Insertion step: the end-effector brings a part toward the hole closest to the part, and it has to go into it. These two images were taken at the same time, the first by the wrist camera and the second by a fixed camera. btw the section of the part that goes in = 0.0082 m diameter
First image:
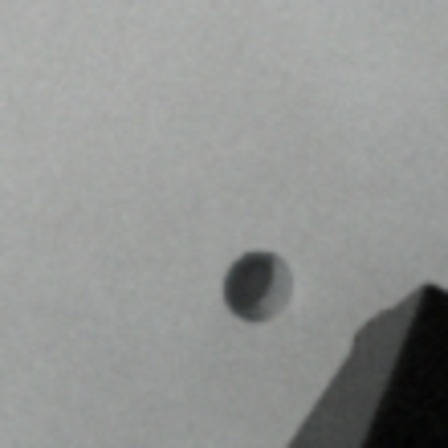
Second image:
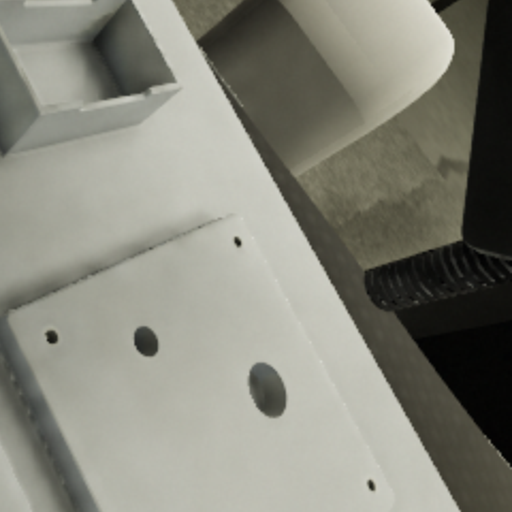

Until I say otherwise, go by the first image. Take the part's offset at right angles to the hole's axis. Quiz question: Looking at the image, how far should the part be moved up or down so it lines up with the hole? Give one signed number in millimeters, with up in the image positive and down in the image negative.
-3.7 mm
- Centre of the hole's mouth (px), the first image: (259, 287)
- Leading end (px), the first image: (390, 350)
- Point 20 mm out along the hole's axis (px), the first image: (306, 317)
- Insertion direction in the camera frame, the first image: [-0.31, -0.11, 0.95]
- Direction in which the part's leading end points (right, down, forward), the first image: [-0.32, -0.11, 0.94]
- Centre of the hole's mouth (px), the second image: (146, 341)
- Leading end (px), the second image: (377, 291)
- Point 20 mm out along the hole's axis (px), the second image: (205, 323)
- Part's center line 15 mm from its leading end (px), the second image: (484, 262)
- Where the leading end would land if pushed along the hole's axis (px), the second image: (156, 352)
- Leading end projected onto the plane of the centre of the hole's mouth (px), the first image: (242, 258)
